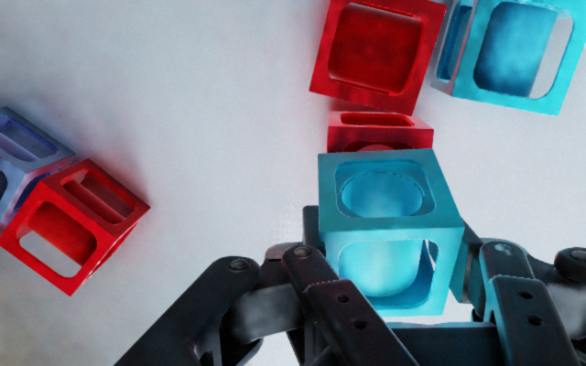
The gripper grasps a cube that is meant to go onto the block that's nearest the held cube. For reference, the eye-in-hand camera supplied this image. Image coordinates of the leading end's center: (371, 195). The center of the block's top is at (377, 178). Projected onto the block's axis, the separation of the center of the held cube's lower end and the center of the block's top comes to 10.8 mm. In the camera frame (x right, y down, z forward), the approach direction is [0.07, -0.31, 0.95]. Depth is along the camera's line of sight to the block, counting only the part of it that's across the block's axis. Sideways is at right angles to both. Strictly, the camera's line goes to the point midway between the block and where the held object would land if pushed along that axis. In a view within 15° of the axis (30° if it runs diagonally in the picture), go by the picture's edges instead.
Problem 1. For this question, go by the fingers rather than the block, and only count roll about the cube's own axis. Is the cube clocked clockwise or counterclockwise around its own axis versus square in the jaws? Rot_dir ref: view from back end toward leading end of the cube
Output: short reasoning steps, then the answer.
Across its leading end, its midline runs from (318, 197) to (425, 192)
Square in the fingers, that would run from (318, 196) to (425, 194)
So it's rolled about 2° counterclockwise
So: counterclockwise
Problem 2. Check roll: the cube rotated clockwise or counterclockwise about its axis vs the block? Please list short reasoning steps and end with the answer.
Across its leading end, its midline runs from (318, 197) to (425, 192)
Matched to the block, that would run from (318, 195) to (425, 194)
So it's rolled about 2° counterclockwise
So: counterclockwise
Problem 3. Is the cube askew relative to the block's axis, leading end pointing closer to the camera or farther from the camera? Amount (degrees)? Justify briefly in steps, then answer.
If it were straight, the cube would be seen about 20° from end-on
It's seen about 40° from end-on
Its back end leans 40 - 20 = 20° farther from the camera, so its leading end points closer to the camera
So: 20° closer
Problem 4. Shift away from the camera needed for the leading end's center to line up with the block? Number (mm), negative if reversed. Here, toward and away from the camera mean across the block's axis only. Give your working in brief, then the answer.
Leading end at (371, 195), block at (377, 178)
Gap along the axis ≈ 10.8 mm
Pushed straight on, it lands at (369, 187)
Its miss has a component of 5.7 px farther from the camera
Scale that way ≈ 2.15 px/mm
Offset = 5.7 / 2.15 = 2.7 mm
So: -2.7
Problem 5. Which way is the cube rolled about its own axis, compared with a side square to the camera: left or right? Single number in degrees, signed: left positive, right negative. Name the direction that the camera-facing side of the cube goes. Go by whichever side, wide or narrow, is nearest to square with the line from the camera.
-13
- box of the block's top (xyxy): [325, 126, 435, 226]
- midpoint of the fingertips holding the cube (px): (373, 224)
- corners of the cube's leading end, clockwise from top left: (317, 152), (433, 147), (418, 231), (319, 235)
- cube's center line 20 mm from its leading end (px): (379, 227)
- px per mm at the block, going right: 2.3
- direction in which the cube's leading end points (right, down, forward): [0.00, -0.60, 0.80]
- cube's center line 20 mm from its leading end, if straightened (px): (377, 212)
